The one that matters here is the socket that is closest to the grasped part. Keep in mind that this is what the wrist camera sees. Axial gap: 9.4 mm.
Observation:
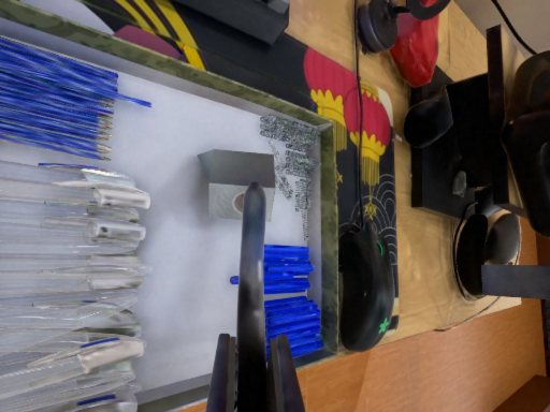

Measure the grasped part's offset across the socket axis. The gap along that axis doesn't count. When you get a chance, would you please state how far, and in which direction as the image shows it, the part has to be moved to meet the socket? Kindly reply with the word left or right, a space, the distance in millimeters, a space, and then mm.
left 5 mm

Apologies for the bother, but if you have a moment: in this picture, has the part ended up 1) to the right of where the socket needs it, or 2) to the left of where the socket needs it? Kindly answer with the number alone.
1

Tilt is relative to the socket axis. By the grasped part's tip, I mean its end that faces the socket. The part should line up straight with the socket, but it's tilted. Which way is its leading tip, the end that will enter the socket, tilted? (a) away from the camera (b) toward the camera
b

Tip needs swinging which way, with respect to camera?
Away from the camera.

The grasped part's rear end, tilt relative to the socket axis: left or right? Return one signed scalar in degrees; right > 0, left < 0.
0

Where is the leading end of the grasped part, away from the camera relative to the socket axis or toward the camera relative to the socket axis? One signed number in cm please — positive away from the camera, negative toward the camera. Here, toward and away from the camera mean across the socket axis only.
-2.1

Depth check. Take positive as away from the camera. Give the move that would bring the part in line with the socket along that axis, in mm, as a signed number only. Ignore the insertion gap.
+21
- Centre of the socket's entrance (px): (246, 203)
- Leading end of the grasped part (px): (254, 185)
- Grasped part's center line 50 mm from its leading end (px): (253, 257)
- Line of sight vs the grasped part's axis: 45°
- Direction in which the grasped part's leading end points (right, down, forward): [-0.02, -0.74, 0.67]
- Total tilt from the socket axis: 9°
